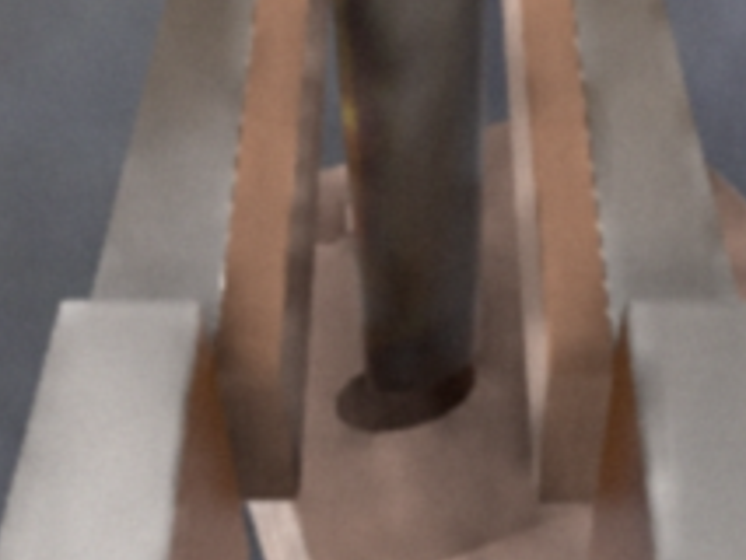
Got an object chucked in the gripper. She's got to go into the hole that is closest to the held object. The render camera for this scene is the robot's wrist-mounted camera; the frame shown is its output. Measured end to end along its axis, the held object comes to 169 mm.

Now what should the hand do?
Swing the object's tail end 11° away from the viewer, pivoting on its leading end. Move the object 2 mm to the left. Then guide it straight in.
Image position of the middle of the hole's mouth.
(405, 391)
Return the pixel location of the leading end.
(422, 368)
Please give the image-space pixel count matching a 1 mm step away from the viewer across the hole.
8.5
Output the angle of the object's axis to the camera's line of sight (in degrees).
38
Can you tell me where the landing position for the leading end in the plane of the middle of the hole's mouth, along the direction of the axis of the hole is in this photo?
(423, 394)
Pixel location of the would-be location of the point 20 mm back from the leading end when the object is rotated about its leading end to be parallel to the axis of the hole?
(412, 172)
